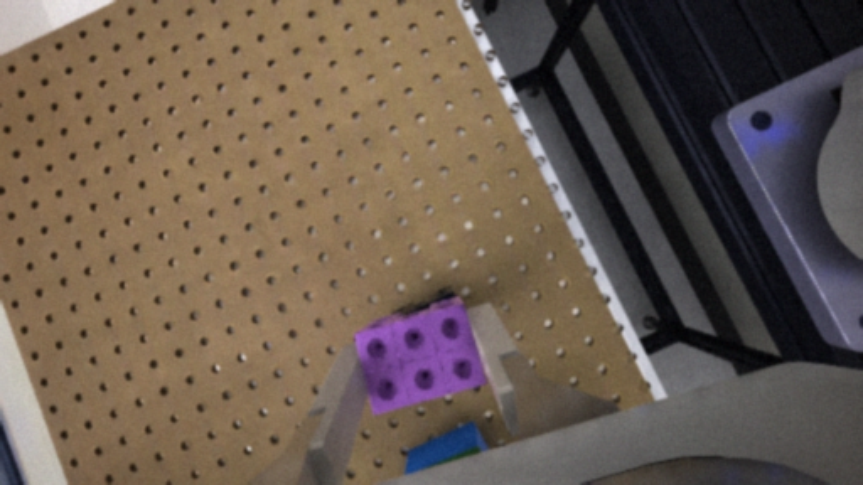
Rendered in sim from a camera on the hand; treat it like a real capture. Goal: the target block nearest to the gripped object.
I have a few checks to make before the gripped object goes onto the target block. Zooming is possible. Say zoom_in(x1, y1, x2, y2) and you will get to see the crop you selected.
zoom_in(340, 240, 510, 410)
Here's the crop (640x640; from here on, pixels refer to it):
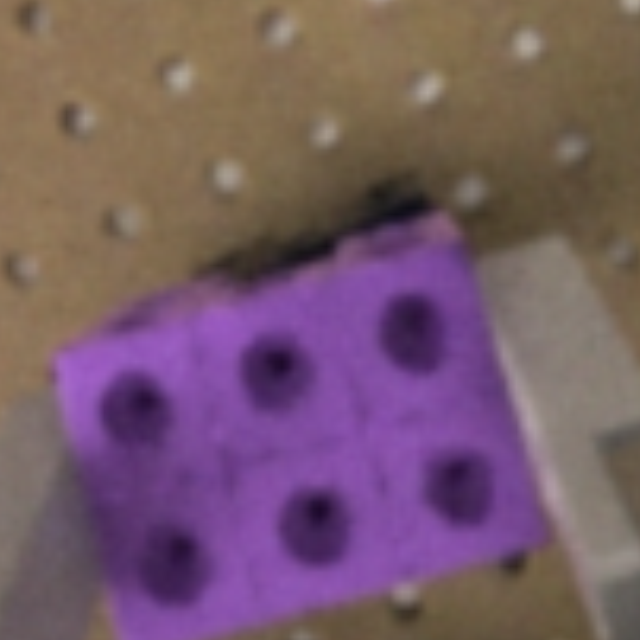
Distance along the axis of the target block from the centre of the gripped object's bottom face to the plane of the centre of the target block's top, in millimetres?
Unclear from this far: about 0 to 20 mm. A closer look would settle it.
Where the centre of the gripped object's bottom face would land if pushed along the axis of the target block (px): (320, 350)
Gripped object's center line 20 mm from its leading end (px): (307, 406)
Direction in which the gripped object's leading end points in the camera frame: [0.04, 0.10, 0.99]
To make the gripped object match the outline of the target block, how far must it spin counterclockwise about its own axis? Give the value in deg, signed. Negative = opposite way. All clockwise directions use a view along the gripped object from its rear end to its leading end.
10
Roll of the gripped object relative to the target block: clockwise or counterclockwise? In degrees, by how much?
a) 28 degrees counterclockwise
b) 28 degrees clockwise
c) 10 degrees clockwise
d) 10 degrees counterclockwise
c
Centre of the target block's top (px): (335, 352)
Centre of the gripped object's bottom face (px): (315, 373)
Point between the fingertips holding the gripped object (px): (300, 370)
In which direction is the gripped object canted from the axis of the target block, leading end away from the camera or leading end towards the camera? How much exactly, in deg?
4 degrees away
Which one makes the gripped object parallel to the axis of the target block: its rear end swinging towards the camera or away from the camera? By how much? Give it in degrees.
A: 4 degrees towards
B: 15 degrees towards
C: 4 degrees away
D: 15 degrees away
C
